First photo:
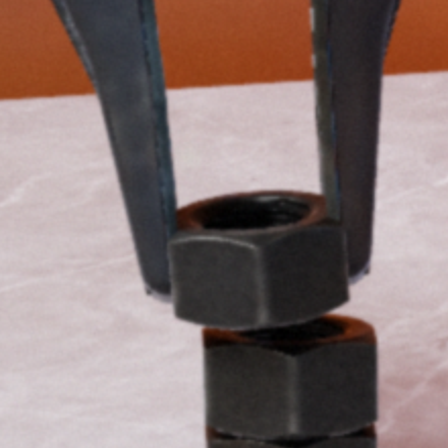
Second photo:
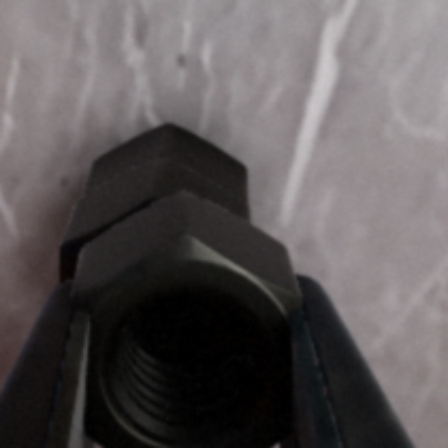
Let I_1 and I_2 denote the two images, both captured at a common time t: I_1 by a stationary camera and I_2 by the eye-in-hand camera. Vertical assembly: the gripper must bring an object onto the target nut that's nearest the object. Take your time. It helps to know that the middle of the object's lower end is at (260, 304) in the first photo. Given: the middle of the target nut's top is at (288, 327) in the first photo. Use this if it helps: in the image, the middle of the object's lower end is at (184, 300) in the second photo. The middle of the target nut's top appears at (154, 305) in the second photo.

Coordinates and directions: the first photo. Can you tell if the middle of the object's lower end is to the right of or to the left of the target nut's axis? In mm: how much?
3.7 mm left

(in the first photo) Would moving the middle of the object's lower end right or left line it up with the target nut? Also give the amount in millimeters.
3.7 mm right

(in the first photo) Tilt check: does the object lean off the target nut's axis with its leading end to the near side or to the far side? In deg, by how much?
5.6 degrees to the far side

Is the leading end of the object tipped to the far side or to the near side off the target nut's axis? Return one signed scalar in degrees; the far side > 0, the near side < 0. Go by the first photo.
+5.6

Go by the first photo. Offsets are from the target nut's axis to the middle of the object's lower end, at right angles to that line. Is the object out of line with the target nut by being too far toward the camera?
Yes

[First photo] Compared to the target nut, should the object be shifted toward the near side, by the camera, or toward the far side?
Toward the far side, 3.9 mm.

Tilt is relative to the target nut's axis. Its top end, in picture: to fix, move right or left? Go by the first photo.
right

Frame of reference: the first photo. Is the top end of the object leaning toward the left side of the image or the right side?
Left side
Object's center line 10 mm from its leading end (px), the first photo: (254, 233)
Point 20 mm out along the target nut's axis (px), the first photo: (286, 183)
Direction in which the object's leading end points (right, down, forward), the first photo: [0.08, 0.96, 0.28]
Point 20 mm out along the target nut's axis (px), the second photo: (136, 433)
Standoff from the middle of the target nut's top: 4.1 mm
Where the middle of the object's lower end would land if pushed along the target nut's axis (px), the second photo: (186, 278)
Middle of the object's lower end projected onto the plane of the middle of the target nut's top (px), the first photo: (261, 334)
